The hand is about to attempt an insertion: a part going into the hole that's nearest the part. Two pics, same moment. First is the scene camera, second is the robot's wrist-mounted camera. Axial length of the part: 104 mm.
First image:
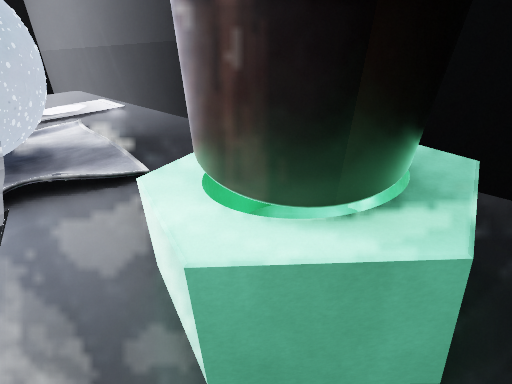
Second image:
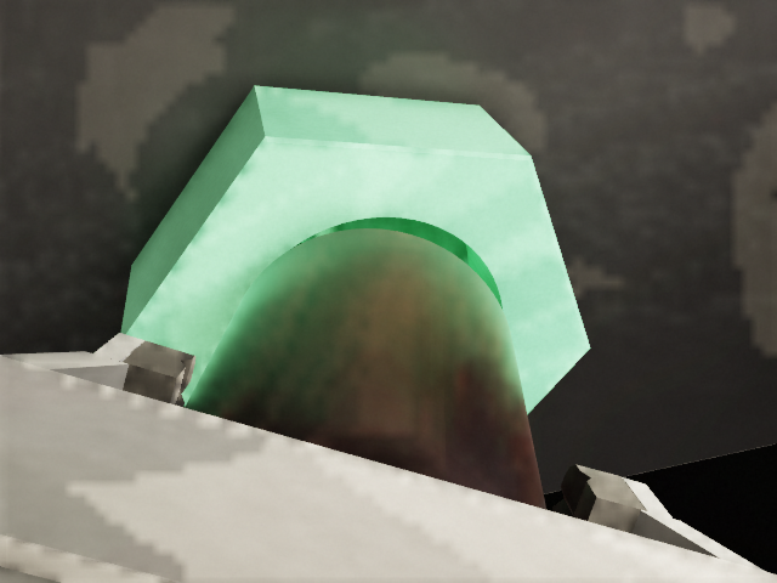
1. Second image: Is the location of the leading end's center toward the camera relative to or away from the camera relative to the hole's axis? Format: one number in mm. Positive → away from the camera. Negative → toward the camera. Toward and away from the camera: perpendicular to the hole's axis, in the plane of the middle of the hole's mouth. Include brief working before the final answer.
The second image: leading end at (370, 366), hole at (372, 347)
The first image: leading end at (300, 138), hole at (302, 169)
Let g be the gap along the axis, d the offset away from the second image's camera, and s the offset to the right in the second image
s ≈ -2.5 mm
In the second image it looks 5.1 mm out along the axis: 0.58 g + 0.81 d + 0.01 s = 5.1
In the first image it looks 12.2 mm out along the axis: 0.93 g + 0.31 d + 0.2 s = 12.2
Solving: g = 15.2 mm, d = -4.5 mm
Answer: -4.5
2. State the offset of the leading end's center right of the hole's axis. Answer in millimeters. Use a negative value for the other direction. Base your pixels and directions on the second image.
-2.5
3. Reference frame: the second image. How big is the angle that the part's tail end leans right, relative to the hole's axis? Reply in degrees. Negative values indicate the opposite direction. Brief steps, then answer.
Leading end at (370, 366)
30 mm back along its center line: (361, 426)
If it were straight, that would be at (391, 435)
The difference has a component of 25.9 px left
At about 3.99 px/mm, that's 25.9 / 3.99 = 6.5 mm
Its tail end leans asin(6.5 / 30) = 13° that way, so its leading end points right
Answer: -13
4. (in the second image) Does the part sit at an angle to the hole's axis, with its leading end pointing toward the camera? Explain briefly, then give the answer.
Leading end at (370, 366)
30 mm back along its center line: (361, 426)
If it were straight, that would be at (391, 435)
The difference has a component of 15.0 px toward the camera
At about 3.04 px/mm, that's 15.0 / 3.04 = 4.9 mm
Its tail end leans asin(4.9 / 30) = 9° that way, so its leading end points away from the camera
Answer: No
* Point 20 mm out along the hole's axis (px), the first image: (301, 123)
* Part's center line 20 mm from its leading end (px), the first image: (305, 89)
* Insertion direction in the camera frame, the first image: [0.07, 0.90, 0.43]
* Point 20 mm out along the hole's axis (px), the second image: (385, 386)
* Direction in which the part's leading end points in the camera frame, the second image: [0.05, -0.41, 0.91]
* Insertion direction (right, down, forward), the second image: [-0.20, -0.49, 0.85]
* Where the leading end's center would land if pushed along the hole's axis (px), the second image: (360, 337)
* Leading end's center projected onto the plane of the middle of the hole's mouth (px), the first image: (301, 173)
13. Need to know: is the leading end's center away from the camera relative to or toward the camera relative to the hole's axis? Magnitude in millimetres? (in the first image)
5.3 mm toward
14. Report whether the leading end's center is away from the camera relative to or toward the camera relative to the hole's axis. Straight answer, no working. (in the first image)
Toward
